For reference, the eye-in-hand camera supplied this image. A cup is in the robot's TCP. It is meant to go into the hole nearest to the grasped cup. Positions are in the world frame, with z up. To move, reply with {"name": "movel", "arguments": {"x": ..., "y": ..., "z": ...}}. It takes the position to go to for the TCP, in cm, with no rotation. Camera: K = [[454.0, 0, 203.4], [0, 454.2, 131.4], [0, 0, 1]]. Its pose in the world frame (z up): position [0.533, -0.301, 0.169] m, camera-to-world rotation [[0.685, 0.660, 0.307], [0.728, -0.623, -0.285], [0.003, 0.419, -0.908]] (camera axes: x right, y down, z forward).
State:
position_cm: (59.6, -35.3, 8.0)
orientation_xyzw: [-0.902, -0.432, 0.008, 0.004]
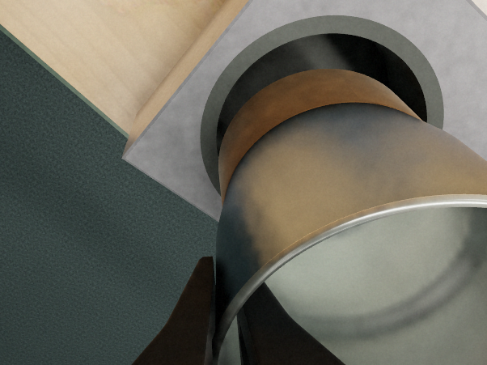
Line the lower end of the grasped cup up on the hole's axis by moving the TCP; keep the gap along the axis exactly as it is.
{"name": "movel", "arguments": {"x": 59.0, "y": -34.6, "z": 8.0}}
